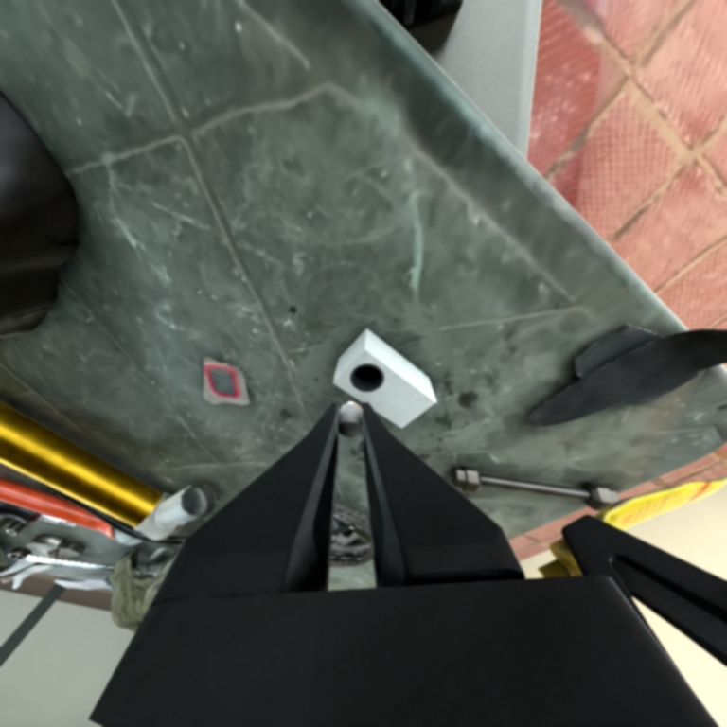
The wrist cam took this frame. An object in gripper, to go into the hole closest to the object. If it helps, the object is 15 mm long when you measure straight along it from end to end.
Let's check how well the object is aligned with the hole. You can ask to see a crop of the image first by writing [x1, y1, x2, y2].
[300, 340, 400, 440]
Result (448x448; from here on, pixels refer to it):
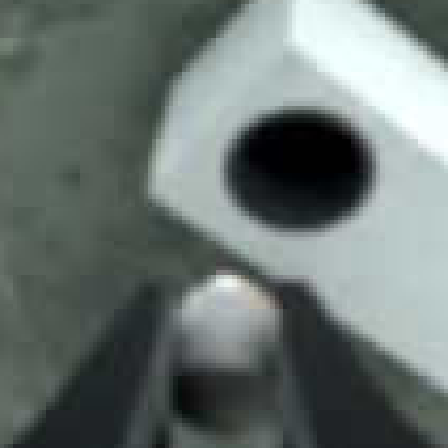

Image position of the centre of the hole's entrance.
(299, 172)

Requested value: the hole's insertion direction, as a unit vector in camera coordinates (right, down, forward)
[0.05, -0.52, 0.85]

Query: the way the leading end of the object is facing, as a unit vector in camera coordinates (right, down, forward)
[0.04, -0.54, 0.84]

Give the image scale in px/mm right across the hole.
7.9

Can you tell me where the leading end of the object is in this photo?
(228, 301)

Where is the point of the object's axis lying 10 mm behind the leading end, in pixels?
(221, 365)

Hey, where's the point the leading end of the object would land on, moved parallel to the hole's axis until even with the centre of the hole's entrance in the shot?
(240, 216)

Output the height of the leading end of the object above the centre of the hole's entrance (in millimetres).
16 mm

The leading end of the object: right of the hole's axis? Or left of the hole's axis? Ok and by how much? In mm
Left, 7 mm

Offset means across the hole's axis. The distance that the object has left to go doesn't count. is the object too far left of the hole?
yes

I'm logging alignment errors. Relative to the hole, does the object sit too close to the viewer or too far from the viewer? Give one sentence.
It sits too far from the viewer.

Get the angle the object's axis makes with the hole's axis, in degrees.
1.3°
